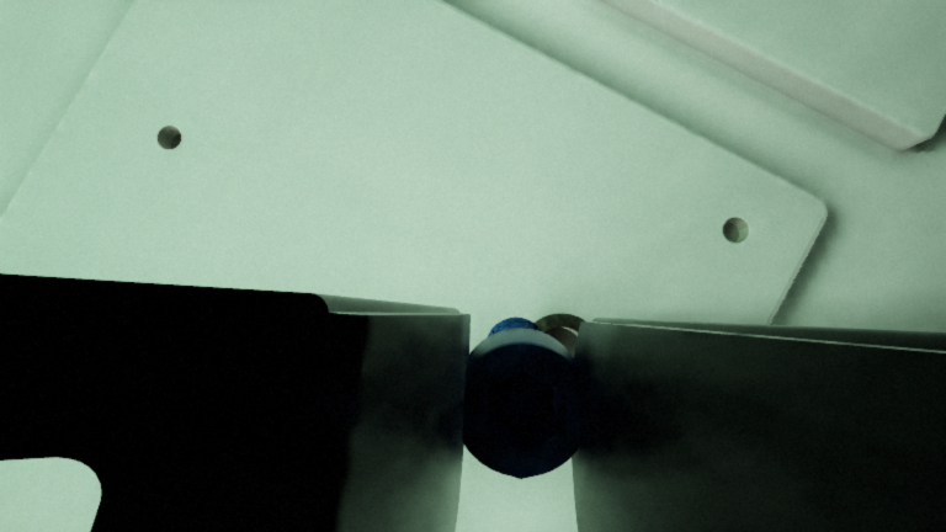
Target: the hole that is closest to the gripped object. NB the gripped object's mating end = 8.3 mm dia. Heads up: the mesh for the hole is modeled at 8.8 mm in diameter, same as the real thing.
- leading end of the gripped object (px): (515, 346)
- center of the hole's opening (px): (561, 357)
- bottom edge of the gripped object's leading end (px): (516, 377)
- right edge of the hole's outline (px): (592, 357)
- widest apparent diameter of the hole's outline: 61 px
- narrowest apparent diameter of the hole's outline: 60 px
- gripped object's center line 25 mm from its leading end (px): (519, 399)
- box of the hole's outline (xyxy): [531, 326, 591, 387]
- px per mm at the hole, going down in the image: 6.9
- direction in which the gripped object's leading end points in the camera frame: [0.05, -0.08, 1.00]
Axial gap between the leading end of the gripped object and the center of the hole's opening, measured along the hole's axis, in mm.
Can't tell exactly when looking along the axis: probably 1 to 12 mm. A look from the side would settle it.
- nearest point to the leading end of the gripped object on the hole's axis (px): (566, 360)
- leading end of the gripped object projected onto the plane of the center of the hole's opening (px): (515, 345)
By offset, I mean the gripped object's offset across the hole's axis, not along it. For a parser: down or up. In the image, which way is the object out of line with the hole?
up
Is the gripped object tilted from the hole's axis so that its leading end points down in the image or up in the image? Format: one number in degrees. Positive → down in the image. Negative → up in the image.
-10
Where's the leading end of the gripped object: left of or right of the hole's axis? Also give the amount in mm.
left, 6.8 mm
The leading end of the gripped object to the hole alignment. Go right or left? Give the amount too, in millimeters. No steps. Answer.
right, 6.8 mm
